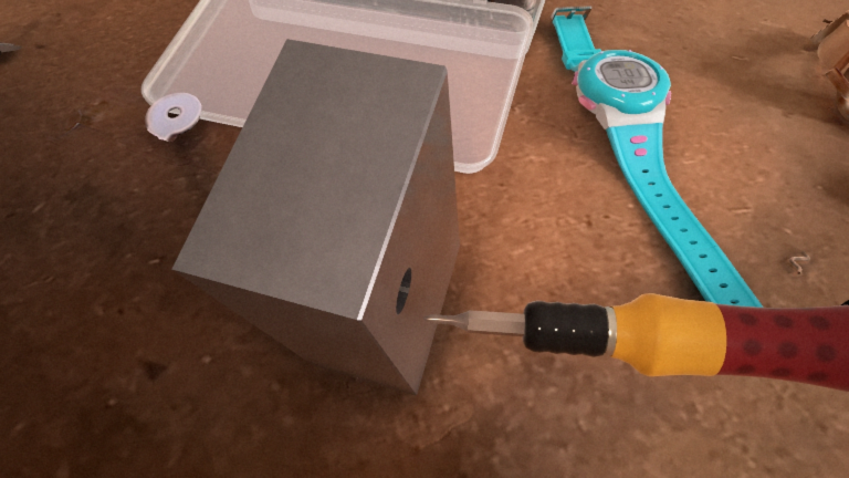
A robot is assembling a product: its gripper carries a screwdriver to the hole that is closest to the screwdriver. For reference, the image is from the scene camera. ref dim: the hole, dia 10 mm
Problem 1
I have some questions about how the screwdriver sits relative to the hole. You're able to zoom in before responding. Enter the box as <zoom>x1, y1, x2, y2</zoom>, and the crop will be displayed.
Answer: <zoom>360, 180, 620, 440</zoom>
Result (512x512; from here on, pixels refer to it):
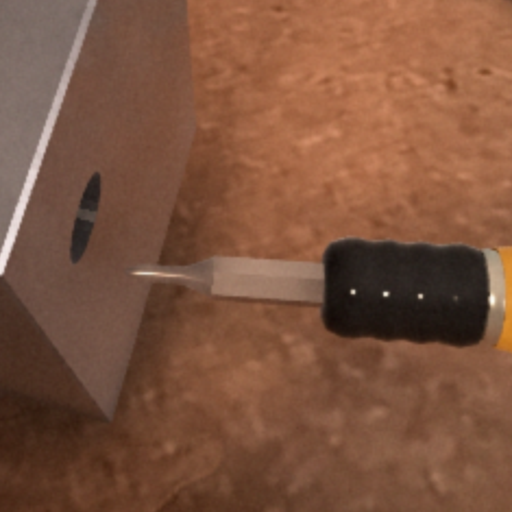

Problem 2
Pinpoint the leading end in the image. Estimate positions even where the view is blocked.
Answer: x=124, y=271

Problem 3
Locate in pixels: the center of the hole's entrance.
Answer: x=86, y=217

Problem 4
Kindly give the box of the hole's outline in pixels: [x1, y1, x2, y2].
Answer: [70, 171, 100, 264]

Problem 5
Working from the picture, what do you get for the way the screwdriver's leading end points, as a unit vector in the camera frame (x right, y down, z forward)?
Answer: [-0.99, -0.05, 0.10]

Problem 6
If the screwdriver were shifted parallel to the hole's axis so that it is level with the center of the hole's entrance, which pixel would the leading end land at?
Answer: x=72, y=257

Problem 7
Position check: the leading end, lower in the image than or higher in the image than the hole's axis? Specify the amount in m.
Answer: lower, 0.004 m

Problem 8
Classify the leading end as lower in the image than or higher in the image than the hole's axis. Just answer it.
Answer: lower

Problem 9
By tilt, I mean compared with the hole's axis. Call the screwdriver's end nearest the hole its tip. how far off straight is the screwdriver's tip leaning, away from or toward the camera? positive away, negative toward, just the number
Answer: -4°

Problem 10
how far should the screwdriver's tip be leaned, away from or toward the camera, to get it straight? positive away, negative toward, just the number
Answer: +4°

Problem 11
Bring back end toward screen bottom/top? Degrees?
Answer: Toward screen bottom, 11°

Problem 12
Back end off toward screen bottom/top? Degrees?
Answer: Toward screen top, 11°

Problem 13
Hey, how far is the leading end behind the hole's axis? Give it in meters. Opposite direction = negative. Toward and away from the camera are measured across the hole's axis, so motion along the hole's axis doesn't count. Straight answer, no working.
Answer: -0.002
